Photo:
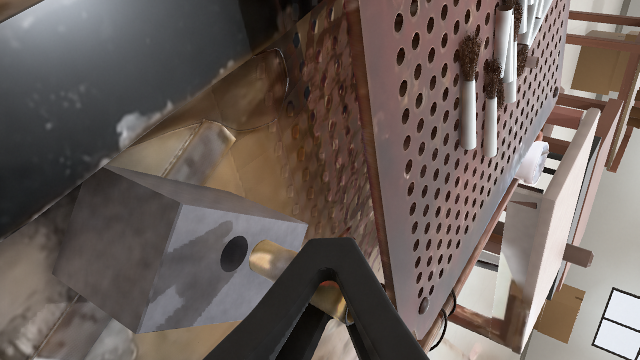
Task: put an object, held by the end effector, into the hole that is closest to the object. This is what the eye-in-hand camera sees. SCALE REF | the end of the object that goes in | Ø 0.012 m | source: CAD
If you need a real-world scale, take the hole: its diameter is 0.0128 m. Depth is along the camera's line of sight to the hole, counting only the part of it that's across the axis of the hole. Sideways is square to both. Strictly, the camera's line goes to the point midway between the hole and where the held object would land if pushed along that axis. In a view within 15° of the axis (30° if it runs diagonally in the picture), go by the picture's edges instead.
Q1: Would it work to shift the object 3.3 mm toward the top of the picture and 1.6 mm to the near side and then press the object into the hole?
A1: Not yet. That move goes the wrong way. Move the object 3.3 mm toward the bottom of the picture and 1.6 mm to the near side. Then push it straight in.
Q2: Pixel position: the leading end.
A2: (259,254)
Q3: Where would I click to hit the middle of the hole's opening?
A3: (234,254)
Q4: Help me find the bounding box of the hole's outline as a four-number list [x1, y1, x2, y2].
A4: [220, 235, 247, 272]
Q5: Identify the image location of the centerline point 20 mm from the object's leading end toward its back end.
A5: (308,279)
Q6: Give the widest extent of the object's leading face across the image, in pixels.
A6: 35
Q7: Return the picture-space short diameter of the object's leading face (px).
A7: 19
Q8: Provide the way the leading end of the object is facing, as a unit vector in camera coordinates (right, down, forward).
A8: [-0.81, -0.30, 0.51]
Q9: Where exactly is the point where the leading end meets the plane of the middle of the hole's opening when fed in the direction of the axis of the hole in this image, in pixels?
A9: (241,246)
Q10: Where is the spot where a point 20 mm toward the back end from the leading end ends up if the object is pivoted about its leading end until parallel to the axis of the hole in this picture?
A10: (308,278)
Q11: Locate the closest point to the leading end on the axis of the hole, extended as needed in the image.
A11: (252,262)
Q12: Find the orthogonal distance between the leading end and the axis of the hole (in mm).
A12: 3.7
